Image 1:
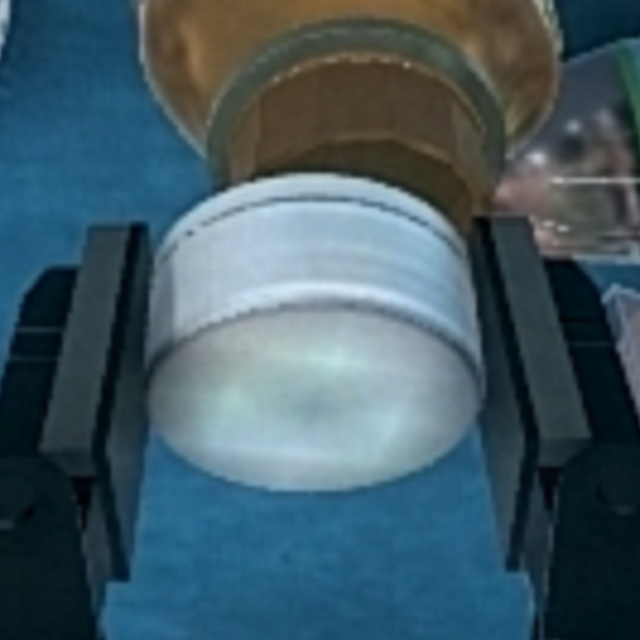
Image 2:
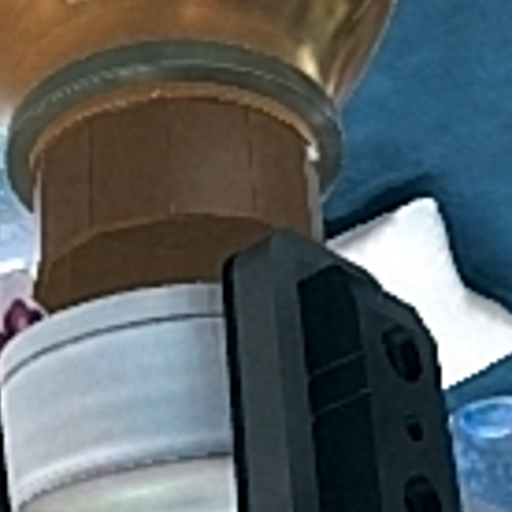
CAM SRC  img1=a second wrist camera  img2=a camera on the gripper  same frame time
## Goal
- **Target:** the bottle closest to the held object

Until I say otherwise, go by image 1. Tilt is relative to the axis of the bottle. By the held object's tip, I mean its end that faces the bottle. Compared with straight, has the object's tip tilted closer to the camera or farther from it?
Closer to the camera.
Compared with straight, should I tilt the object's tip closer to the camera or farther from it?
Farther from the camera.
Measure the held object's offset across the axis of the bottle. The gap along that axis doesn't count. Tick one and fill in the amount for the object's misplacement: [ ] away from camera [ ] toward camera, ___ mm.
Away from camera, 3.7 mm
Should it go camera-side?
Yes.
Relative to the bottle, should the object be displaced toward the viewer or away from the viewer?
Toward the viewer
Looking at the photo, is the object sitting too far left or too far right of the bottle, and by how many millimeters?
Too far left, 6.6 mm
